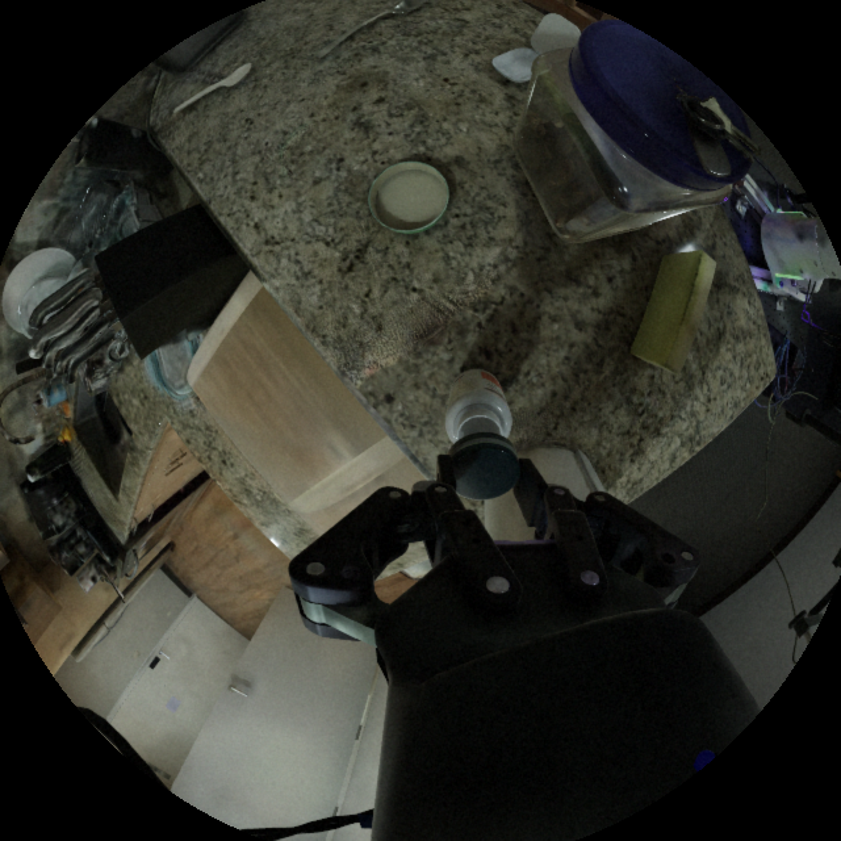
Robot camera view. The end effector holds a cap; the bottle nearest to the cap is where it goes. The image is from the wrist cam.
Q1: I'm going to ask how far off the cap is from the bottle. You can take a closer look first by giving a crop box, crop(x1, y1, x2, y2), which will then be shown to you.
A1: crop(410, 360, 560, 510)
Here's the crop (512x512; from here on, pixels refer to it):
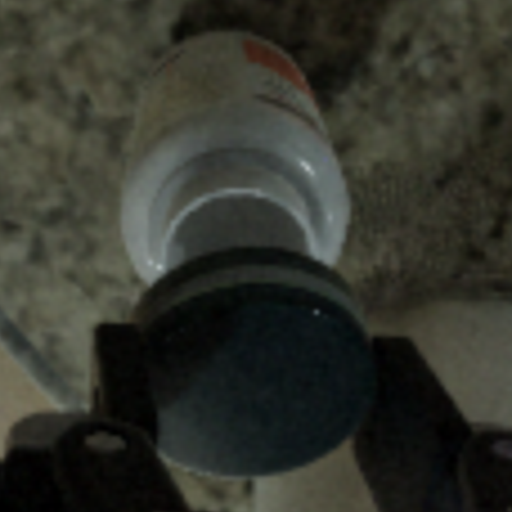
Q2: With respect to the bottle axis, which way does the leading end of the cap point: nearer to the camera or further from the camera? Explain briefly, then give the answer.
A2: If it were straight, the cap would be seen about 29° from end-on
It's seen about 43° from end-on
Its rear end leans 43 - 29 = 14° further from the camera, so its leading end points nearer to the camera
Answer: nearer
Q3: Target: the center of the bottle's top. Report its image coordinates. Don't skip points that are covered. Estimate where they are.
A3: (238, 262)
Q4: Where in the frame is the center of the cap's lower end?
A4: (245, 341)
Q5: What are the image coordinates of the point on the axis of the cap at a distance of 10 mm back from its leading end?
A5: (250, 384)
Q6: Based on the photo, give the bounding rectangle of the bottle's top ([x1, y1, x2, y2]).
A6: [159, 187, 317, 333]
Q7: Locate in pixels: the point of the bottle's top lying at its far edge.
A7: (244, 333)
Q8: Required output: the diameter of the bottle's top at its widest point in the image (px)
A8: 159 px
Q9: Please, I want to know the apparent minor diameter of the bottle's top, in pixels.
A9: 144 px
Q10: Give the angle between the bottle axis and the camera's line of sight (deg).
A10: 25°
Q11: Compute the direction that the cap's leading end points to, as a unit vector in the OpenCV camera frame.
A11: [0.08, -0.57, 0.82]
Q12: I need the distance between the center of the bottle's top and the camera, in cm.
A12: 21.0 cm
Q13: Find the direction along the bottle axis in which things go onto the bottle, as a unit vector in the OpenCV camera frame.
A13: [0.14, -0.37, 0.92]
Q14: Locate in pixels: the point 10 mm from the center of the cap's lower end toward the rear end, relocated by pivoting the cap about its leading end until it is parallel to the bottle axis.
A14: (248, 372)
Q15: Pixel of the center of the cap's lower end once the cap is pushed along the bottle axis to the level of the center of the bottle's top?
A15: (238, 248)
